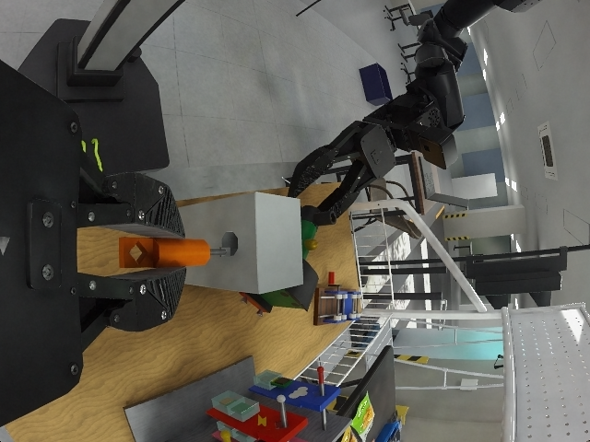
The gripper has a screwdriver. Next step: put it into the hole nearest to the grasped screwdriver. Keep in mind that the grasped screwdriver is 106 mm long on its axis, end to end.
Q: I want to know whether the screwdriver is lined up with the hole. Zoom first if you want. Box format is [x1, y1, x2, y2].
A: [130, 180, 270, 320]
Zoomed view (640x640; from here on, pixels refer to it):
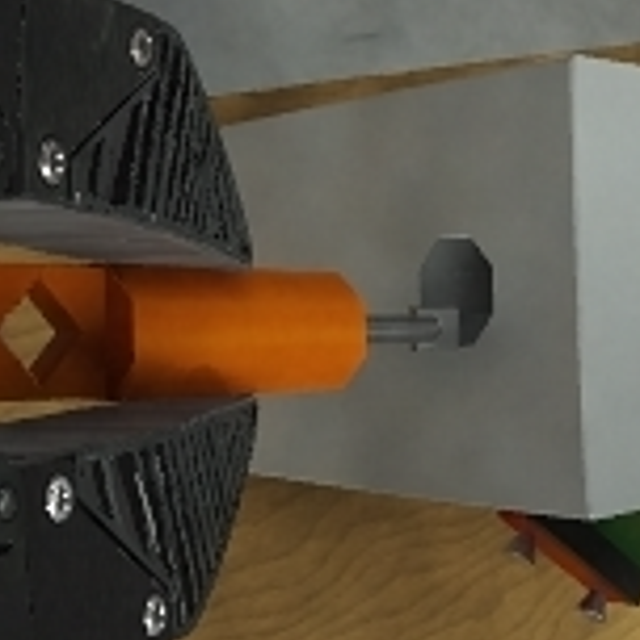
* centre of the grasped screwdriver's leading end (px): [457, 328]
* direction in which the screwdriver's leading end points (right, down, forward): [0.43, 0.07, 0.90]

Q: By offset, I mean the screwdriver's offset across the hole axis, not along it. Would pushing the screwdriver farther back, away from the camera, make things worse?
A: No

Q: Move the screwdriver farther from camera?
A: Yes
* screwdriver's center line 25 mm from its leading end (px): [368, 330]
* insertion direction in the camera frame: [0.59, 0.04, 0.81]

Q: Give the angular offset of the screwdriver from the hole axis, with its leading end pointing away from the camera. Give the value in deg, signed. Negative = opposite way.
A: 11

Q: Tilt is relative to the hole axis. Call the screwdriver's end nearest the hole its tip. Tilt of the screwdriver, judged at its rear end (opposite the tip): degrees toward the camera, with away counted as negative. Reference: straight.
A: 11°
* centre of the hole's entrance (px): [455, 291]
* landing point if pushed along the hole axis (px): [464, 328]
